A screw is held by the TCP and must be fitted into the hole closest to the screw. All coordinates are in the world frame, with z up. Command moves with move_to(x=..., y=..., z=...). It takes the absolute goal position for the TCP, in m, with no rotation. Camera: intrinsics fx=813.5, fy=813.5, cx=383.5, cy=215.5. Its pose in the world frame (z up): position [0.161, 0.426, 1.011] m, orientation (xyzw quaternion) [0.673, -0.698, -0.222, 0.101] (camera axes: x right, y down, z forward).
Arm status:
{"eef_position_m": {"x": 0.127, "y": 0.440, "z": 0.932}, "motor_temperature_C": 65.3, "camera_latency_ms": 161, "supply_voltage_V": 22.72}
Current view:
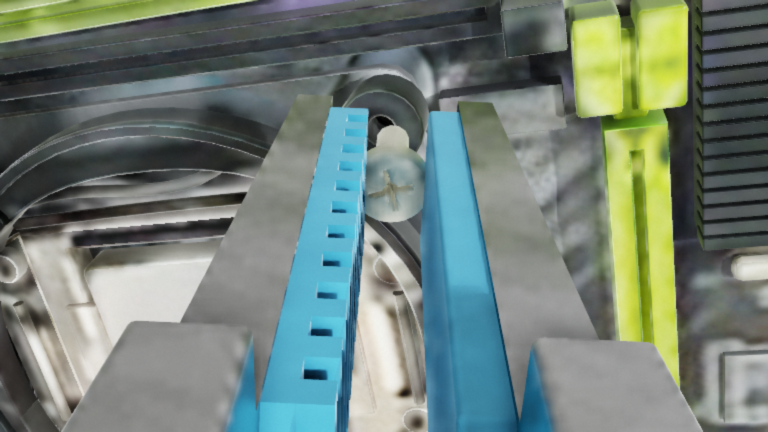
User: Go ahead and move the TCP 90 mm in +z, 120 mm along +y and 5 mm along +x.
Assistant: move_to(x=0.132, y=0.560, z=1.022)
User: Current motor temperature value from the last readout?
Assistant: 65.3 C
